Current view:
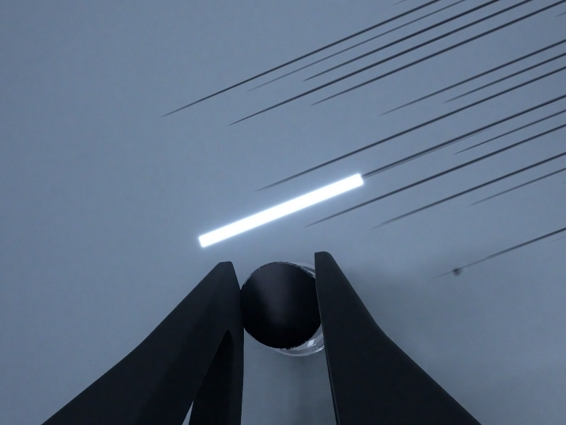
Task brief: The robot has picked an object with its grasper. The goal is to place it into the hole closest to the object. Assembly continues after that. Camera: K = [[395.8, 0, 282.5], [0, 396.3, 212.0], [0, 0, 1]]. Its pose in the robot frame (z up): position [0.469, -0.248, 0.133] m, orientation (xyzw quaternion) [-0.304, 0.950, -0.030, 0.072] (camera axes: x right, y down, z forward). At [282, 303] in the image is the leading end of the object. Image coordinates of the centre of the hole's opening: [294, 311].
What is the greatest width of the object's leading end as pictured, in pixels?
86 px
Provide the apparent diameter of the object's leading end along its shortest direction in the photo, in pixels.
83 px
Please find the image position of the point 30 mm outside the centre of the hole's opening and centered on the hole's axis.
[282, 330]
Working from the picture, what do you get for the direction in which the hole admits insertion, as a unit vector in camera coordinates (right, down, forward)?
[0.12, 0.10, 0.99]
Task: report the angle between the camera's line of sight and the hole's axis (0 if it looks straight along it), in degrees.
10 degrees
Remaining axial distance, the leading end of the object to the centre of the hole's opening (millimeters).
Hard to tell when looking along the axis: about 24 to 38 mm. A look from the side would settle it.
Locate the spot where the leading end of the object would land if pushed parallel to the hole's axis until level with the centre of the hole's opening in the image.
[293, 292]
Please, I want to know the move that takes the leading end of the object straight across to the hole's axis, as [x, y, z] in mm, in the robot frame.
[-3.7, 4.5, 0.0]
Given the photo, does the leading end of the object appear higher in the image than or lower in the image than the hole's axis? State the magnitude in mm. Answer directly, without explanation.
Higher, 6 mm
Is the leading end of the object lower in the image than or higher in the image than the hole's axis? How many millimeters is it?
Higher, 6 mm
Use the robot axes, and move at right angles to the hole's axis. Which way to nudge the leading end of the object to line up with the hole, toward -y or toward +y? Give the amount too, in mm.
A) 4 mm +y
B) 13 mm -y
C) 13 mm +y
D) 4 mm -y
A
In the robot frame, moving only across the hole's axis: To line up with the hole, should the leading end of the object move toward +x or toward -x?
-x
